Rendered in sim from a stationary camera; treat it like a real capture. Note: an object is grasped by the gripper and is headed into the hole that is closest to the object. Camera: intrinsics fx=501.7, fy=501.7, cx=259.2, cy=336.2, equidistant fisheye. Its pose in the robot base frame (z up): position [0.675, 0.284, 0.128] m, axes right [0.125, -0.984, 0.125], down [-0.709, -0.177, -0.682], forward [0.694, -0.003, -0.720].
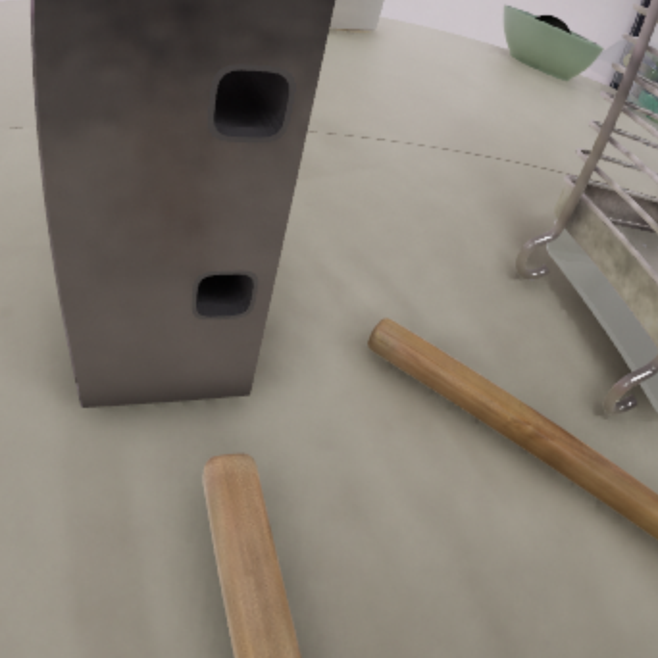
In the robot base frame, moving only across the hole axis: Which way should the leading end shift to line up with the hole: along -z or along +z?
+z

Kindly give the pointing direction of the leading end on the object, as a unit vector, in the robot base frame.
[0.94, 0.33, 0.04]

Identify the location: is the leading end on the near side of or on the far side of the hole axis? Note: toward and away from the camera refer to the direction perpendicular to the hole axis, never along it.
far side

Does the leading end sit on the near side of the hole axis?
no

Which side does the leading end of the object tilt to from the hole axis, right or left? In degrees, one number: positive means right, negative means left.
+1

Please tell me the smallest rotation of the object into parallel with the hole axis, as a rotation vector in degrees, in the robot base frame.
[-1, 2, 0]

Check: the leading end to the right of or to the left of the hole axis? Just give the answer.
left

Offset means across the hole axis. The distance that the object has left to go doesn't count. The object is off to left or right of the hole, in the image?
Left

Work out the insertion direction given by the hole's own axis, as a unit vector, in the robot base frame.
[0.94, 0.34, 0.00]

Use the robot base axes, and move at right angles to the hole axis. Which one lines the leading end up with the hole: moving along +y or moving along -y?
-y
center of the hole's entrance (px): (224, 296)
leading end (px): (227, 461)
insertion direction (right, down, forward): [-0.21, -0.73, 0.65]
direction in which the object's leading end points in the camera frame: [-0.20, -0.76, 0.62]
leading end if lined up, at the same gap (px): (258, 432)
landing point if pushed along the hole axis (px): (200, 327)
